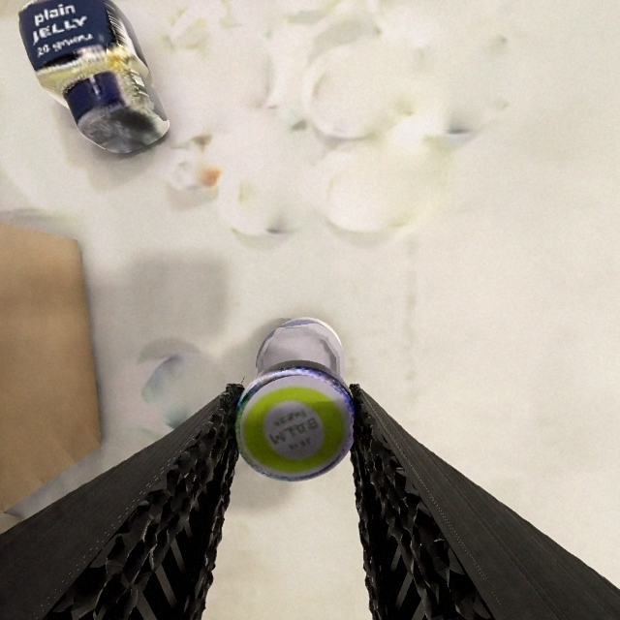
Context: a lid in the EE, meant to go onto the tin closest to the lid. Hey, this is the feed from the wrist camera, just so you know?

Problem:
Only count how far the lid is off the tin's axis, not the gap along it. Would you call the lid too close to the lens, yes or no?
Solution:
No

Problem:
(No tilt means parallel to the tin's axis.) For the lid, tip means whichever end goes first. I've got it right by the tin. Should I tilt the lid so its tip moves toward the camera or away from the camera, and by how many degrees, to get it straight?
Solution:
Tip away from the camera, 5°

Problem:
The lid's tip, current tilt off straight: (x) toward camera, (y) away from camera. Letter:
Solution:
x

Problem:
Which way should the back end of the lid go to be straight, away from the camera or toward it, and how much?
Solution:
Toward the camera, 5 degrees.

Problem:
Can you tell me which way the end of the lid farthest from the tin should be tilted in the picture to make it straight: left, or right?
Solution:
Left

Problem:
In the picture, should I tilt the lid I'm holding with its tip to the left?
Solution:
No

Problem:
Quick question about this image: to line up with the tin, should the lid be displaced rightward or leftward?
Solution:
It should be displaced leftward.
